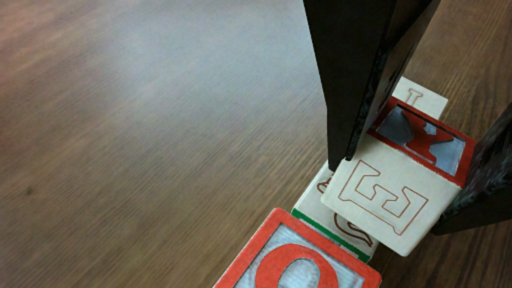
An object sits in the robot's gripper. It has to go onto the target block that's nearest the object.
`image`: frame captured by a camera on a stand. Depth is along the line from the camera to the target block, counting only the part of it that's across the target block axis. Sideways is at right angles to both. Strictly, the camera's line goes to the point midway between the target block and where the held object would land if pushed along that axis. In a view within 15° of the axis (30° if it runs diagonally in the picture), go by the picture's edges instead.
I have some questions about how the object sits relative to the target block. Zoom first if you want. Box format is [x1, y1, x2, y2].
[240, 28, 500, 288]
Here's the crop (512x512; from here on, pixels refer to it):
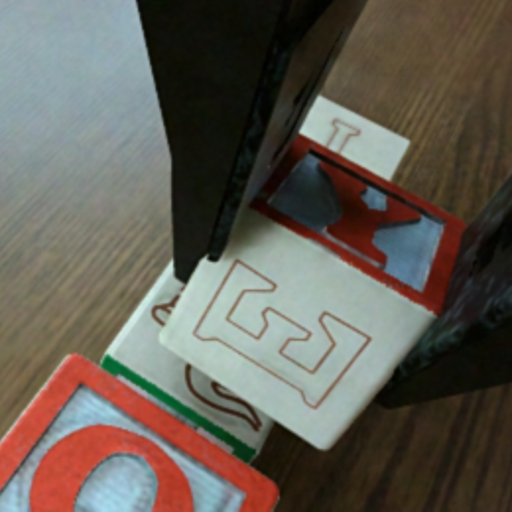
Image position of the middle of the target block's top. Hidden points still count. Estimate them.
(218, 338)
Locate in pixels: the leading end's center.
(266, 347)
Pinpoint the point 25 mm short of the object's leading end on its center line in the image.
(342, 236)
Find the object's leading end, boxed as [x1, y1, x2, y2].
[153, 260, 368, 456]
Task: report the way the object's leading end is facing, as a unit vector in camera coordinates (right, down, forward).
[-0.27, 0.75, 0.60]
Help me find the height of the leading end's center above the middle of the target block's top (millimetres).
4.7 mm
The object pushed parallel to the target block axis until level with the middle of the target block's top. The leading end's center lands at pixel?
(257, 360)
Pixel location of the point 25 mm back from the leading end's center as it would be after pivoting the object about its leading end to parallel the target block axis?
(327, 261)
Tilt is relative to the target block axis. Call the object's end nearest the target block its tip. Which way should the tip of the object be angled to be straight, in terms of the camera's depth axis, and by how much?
Away from the camera, 16.1°
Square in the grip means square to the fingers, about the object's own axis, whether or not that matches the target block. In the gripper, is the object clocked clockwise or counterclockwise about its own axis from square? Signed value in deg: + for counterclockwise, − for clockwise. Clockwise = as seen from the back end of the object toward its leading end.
-1.5
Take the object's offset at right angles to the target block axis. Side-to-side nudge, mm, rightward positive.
-7.4 mm
